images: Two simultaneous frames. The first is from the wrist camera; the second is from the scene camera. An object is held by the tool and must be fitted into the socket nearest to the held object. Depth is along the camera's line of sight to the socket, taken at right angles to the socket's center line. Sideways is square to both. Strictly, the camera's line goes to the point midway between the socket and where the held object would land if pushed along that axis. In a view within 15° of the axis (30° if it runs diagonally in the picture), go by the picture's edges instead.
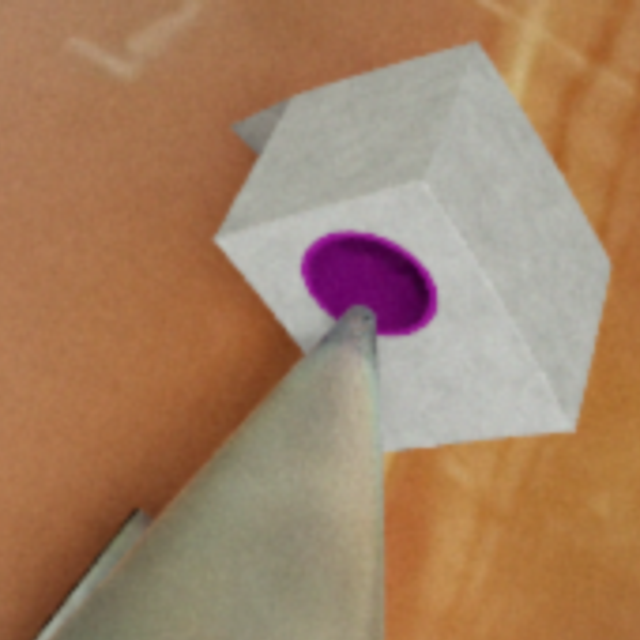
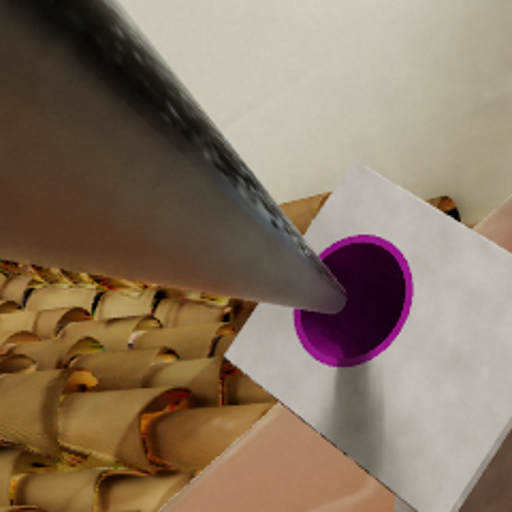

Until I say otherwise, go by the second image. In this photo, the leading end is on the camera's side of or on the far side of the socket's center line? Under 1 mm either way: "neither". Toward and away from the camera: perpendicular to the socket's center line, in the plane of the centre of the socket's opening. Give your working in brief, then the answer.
The second image: leading end at (341, 304), socket at (351, 299)
The first image: leading end at (363, 308), socket at (369, 285)
Let g be the gap along the axis, d the offset away from the second image's camera, and s the offset downward in the second image
s ≈ 1.3 mm
In the second image it looks 0.9 mm out along the axis: 0.6 g + 0.8 d - 0.01 s = 0.9
In the first image it looks 3.8 mm out along the axis: 0.61 g - 0.47 d + 0.63 s = 3.8
Solving: g = 3.7 mm, d = -1.6 mm
Answer: Camera's side
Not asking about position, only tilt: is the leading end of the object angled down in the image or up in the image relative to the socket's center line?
Down
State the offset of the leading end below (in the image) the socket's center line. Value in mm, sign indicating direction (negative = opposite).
1.3
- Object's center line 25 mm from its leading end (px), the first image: (328, 407)
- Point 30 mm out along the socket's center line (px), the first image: (320, 403)
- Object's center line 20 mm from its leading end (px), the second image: (255, 253)
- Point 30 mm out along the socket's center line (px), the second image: (213, 226)
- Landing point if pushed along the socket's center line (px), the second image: (356, 312)
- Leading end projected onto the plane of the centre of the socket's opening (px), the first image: (369, 295)
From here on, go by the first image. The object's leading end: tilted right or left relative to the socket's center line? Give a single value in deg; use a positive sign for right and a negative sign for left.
-1
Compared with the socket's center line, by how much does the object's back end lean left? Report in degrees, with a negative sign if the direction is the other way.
-1
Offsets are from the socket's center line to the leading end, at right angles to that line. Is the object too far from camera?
Yes
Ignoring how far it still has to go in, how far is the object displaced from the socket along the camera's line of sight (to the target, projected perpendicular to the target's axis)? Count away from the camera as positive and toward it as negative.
+2.0 mm
